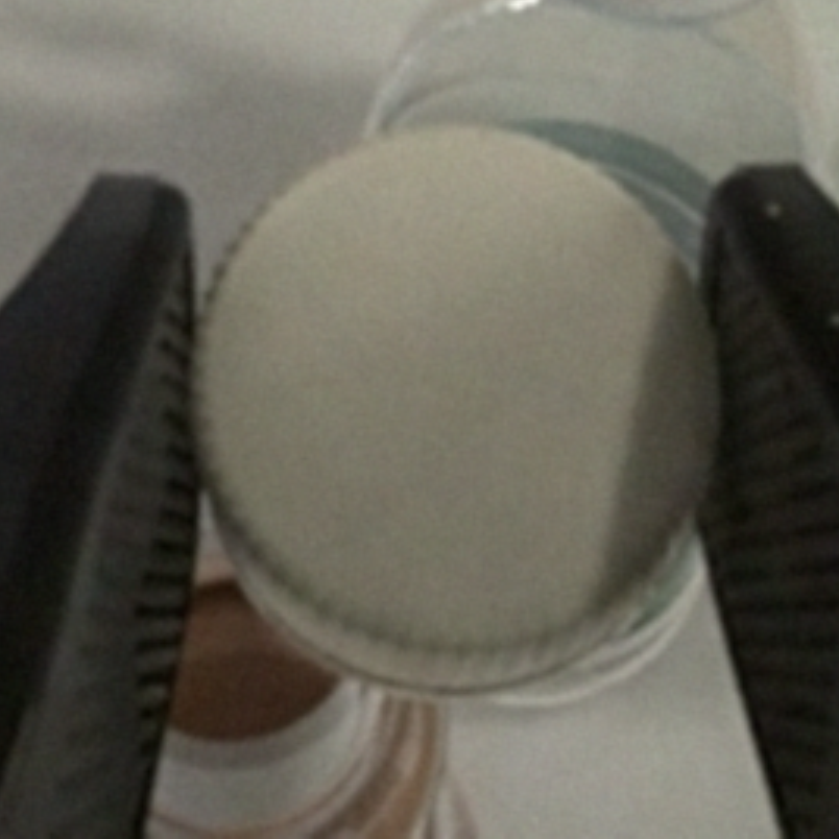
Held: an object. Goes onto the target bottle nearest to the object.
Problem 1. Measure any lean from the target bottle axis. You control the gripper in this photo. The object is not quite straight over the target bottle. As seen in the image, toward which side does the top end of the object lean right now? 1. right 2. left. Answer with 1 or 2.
2

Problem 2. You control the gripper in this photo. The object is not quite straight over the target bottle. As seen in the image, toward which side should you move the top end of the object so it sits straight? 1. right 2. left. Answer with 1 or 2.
1

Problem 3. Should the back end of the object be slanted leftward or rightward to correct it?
It should be slanted rightward.

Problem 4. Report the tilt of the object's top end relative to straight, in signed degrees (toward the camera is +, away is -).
+12°

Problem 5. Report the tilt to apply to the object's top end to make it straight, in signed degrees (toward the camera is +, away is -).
-12°

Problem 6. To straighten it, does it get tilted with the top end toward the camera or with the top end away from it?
Top away

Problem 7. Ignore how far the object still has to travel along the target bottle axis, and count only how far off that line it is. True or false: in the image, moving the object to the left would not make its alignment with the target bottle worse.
True

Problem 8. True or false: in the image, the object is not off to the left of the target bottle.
True

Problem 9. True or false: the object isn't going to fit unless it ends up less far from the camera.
False

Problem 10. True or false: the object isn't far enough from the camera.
True
